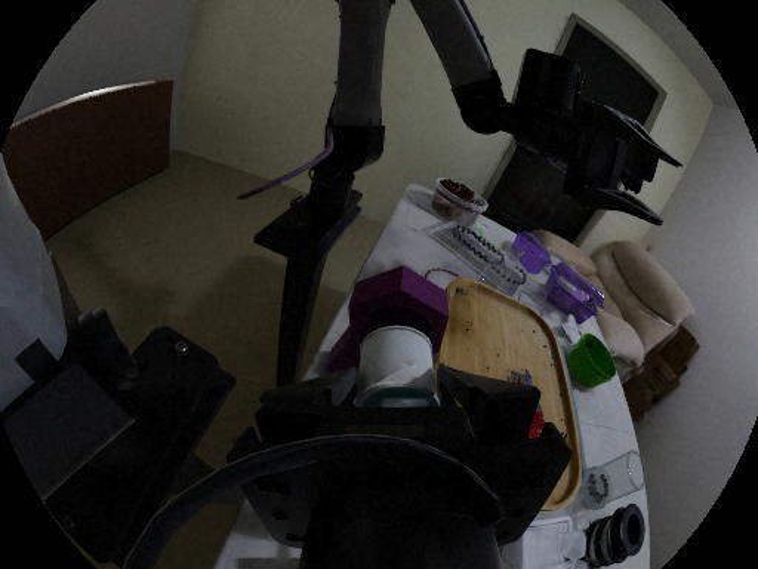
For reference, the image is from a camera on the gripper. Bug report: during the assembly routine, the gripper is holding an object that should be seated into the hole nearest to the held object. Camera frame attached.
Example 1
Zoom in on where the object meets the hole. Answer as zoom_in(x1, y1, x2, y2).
zoom_in(330, 250, 500, 420)
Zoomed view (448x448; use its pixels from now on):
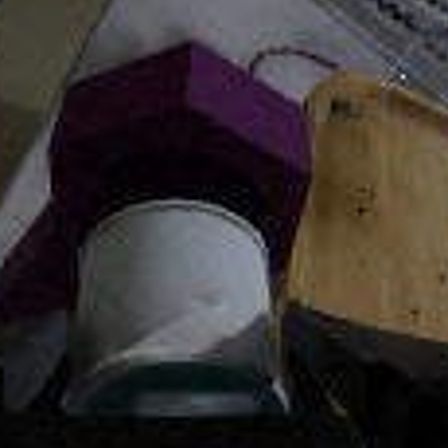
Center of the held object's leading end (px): (173, 269)
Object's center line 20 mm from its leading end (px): (173, 331)
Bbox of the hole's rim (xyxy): [84, 148, 266, 272]
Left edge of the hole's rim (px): (83, 204)
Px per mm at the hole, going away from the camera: 2.3
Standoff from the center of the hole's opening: 22.9 mm
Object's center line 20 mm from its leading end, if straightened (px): (165, 335)
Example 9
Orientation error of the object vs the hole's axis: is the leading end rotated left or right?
Left
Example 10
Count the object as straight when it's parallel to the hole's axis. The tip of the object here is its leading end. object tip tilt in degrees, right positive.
-5.4
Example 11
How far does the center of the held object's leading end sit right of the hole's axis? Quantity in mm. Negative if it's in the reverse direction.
+1.4
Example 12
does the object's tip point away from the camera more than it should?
yes
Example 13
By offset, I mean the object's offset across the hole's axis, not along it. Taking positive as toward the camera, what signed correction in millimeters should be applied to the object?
-5.3 mm
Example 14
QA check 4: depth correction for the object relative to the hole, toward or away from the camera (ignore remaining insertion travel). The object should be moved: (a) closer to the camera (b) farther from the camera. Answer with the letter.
b
